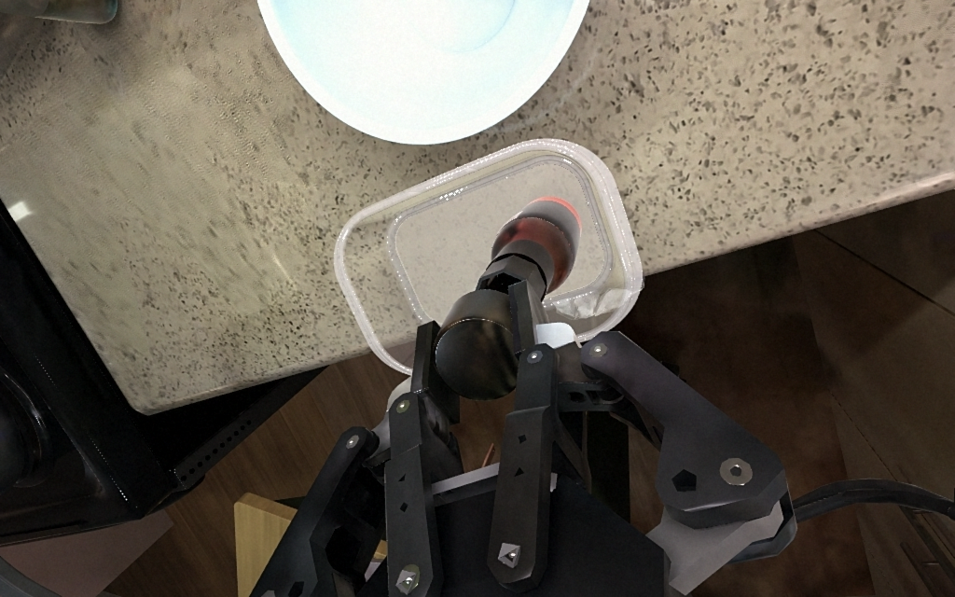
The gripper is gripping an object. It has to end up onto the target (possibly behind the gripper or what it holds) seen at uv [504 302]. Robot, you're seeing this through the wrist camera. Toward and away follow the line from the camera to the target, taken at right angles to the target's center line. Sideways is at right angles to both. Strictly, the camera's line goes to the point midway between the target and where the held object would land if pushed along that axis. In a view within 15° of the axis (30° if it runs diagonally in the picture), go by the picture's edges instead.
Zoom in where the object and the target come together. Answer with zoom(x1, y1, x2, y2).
zoom(390, 190, 580, 380)
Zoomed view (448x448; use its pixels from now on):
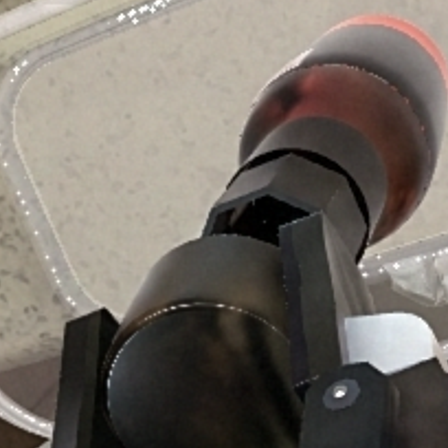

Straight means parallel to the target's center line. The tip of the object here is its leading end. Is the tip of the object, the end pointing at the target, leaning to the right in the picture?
No

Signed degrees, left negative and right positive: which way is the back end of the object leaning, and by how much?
+7°

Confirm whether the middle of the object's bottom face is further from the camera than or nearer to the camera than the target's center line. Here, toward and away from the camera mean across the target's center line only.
Further

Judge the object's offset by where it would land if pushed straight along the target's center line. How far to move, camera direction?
6 mm toward the camera.
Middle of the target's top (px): [270, 264]
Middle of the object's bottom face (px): [231, 329]
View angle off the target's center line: 24 deg
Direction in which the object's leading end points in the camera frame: [0.14, -0.38, 0.91]
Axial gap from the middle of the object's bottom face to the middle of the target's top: 18 mm
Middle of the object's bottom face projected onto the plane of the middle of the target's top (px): [255, 289]
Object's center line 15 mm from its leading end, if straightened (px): [207, 367]
